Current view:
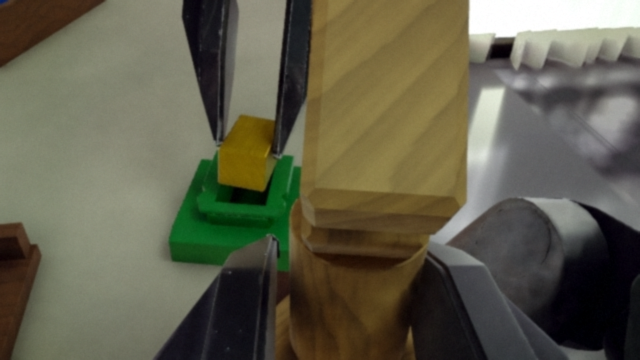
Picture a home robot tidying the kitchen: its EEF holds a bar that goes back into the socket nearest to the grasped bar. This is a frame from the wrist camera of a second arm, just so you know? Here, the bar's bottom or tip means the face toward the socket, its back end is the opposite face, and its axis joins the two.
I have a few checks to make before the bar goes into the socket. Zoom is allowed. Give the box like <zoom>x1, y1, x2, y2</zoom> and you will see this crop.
<zoom>180, 120, 300, 240</zoom>
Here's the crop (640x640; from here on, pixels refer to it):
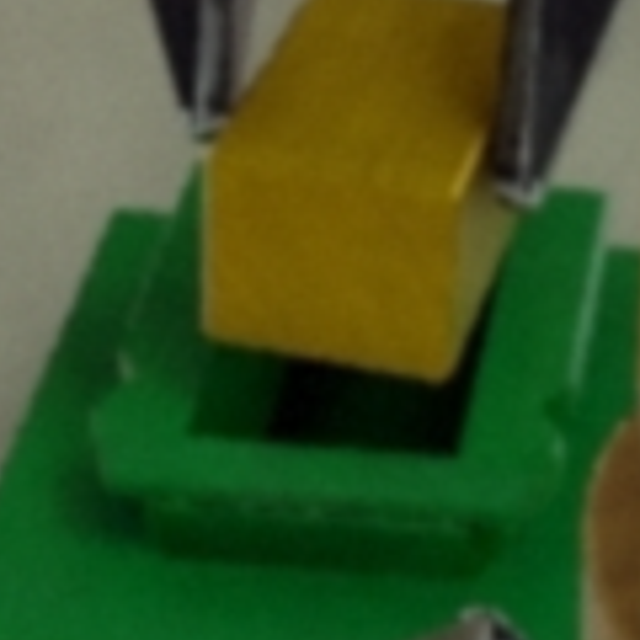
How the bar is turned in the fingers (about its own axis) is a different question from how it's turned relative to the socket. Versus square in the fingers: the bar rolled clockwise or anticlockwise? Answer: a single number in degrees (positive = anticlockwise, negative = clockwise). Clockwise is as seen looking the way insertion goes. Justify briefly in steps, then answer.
Across its bottom, its midline runs from (259, 238) to (494, 281)
Square in the fingers, that would run from (255, 246) to (496, 272)
So it's rolled about 8° clockwise
=> -8
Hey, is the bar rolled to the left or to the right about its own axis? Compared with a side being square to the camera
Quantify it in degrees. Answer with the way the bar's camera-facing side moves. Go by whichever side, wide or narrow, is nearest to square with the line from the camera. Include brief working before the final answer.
Across its bottom, its midline runs from (259, 238) to (494, 281)
Square to the camera, that would run from (254, 252) to (497, 266)
So it's rolled about 13° to the left
=> 13° left
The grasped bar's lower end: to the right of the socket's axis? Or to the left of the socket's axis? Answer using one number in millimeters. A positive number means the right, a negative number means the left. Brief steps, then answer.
Bottom at (376, 259), socket at (359, 316)
Gap along the axis ≈ 3.8 mm
Pushed straight in, it lands at (378, 304)
Its miss has a component of 19.8 px to the right
Scale that way ≈ 15.07 px/mm
Offset = 19.8 / 15.07 = 1.3 mm
=> 1.3
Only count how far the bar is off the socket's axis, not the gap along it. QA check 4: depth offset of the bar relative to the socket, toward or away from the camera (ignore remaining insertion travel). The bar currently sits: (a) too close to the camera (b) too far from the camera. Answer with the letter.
b
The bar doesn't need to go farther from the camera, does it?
No, it doesn't.
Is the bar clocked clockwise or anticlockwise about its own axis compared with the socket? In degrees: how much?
5° clockwise
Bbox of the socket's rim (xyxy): [180, 188, 518, 460]
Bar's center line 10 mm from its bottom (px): (383, 129)
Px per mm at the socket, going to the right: 15.1
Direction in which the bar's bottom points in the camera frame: [-0.12, 0.82, 0.55]
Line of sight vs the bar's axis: 57°
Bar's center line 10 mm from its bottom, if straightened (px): (370, 134)
